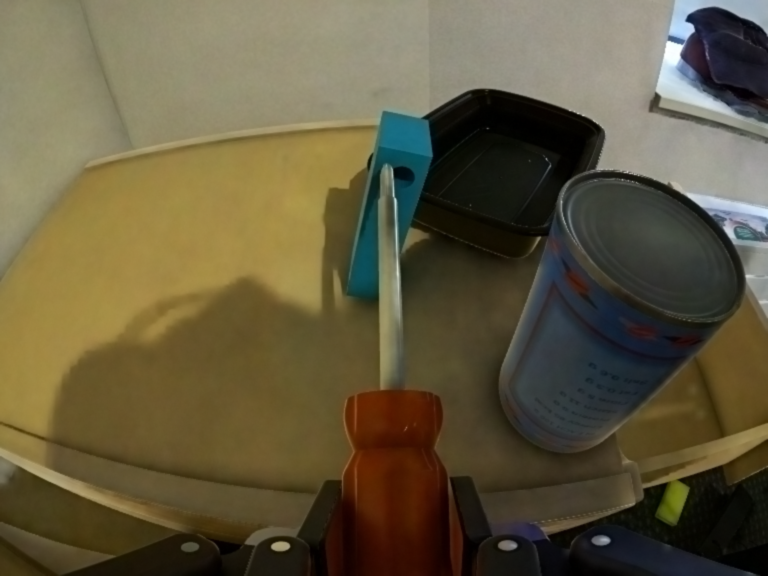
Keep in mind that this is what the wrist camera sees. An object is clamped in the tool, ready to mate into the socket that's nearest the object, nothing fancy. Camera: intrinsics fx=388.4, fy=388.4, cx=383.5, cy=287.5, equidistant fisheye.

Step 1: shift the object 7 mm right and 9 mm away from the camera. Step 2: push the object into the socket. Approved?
No. Tilt the object's back end 3.5° left and 11.9° toward the camera, pivoting on its leading end. Then make that move, and push it straight in.
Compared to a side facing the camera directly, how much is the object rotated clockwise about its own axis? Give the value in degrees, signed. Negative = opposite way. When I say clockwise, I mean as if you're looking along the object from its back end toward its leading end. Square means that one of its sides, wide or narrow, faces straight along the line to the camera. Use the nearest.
+18.4
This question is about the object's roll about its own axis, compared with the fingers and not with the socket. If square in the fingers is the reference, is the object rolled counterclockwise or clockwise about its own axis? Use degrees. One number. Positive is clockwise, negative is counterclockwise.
+20.0
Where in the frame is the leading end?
[386, 163]
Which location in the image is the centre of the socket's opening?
[401, 177]
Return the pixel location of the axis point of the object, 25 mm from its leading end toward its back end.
[387, 206]
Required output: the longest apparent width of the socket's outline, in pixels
26
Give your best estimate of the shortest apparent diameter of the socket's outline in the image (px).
22
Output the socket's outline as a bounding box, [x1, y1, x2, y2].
[388, 166, 414, 188]
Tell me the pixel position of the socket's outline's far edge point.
[401, 188]
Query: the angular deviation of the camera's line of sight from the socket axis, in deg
32.5
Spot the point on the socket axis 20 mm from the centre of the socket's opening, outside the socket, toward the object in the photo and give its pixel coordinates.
[401, 203]
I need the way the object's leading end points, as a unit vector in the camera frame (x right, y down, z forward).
[-0.02, -0.87, 0.49]
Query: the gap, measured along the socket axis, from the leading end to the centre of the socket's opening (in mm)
4
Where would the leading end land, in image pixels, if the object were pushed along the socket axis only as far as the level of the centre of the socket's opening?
[386, 159]
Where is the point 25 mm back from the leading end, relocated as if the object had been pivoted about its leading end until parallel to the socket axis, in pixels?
[384, 196]
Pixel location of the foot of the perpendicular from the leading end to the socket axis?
[401, 182]
